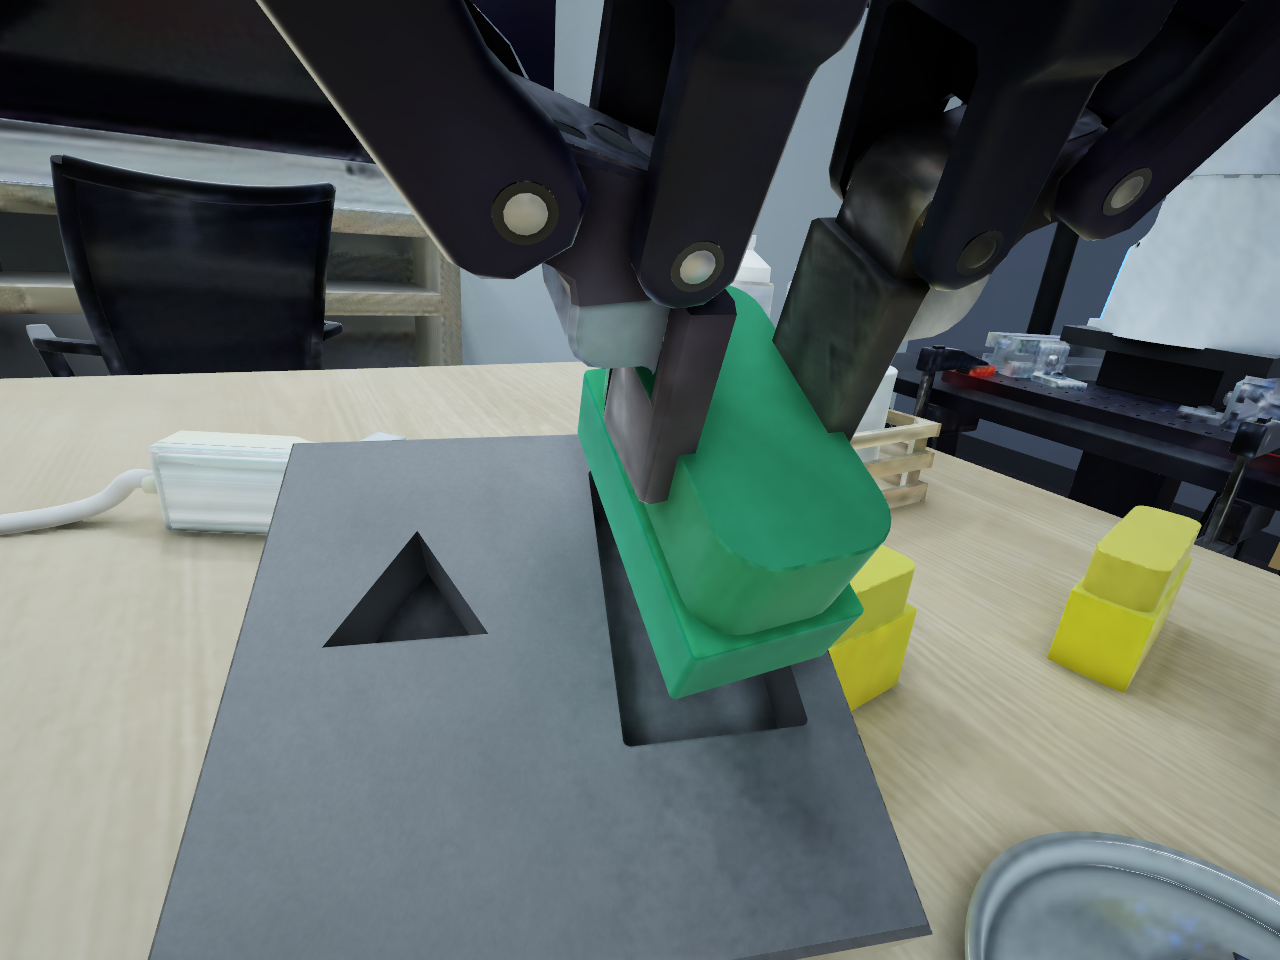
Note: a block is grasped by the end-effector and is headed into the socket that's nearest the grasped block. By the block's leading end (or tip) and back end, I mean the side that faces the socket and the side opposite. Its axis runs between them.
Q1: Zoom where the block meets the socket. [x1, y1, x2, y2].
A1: [370, 300, 960, 890]
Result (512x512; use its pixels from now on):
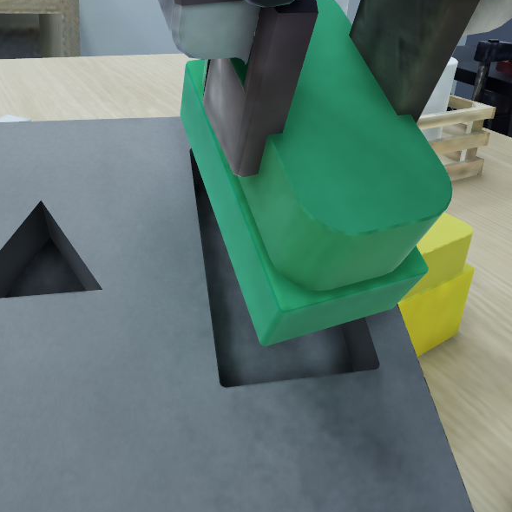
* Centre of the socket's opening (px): (272, 243)
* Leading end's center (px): (277, 201)
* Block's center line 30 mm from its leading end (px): (309, 118)
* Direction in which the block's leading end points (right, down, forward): [-0.15, 0.60, 0.79]
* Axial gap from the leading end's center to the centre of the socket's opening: 12.7 mm
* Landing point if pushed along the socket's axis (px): (269, 231)
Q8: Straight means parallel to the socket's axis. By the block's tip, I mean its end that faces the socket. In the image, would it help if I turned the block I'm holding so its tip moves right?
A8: Yes
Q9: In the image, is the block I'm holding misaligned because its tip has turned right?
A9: No
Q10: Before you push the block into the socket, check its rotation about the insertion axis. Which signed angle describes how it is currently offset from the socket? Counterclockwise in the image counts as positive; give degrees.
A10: +10°
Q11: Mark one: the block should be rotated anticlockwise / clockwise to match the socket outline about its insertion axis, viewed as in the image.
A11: clockwise
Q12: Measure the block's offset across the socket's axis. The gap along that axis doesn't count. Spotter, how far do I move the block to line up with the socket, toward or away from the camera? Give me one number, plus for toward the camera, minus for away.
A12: +3.3 mm
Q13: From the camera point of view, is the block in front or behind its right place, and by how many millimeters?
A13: Behind, 3.3 mm
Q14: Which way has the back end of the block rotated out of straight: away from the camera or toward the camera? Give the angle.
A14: Toward the camera, 4°
